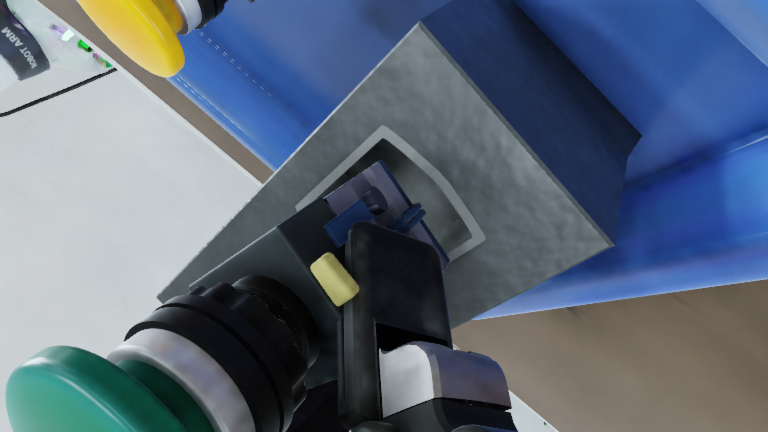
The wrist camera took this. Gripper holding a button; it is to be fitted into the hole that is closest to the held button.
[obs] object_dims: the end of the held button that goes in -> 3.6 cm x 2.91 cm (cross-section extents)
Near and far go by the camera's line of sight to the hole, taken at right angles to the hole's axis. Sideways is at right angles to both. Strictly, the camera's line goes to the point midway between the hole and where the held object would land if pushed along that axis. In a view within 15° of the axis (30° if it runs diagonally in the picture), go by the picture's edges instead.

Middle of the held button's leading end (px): (371, 235)
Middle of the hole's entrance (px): (384, 221)
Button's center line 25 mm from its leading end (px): (314, 287)
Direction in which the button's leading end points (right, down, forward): [0.46, -0.40, 0.79]
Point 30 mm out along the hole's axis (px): (331, 287)
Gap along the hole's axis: 1.31 cm
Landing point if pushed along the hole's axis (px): (392, 209)
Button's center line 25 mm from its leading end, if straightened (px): (322, 296)

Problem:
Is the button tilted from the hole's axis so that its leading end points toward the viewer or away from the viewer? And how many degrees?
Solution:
Away, 1.3°

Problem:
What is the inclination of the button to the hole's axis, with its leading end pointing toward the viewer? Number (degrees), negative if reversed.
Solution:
-1.3

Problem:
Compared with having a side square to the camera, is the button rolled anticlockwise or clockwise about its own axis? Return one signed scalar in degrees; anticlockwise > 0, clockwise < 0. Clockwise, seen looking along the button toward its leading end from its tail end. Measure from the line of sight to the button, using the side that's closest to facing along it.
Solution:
-9.7

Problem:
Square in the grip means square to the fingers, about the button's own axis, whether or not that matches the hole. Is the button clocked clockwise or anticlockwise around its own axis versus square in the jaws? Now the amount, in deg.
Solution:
Clockwise, 7.4°

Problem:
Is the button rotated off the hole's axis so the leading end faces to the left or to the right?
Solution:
Right

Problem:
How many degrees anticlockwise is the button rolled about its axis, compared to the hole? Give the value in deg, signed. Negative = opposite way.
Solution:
-5.9

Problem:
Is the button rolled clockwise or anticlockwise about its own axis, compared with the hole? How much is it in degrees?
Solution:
Clockwise, 5.9°

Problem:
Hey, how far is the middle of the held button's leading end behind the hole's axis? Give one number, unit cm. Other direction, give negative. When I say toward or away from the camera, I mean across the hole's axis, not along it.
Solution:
-0.50
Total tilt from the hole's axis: 5.9°
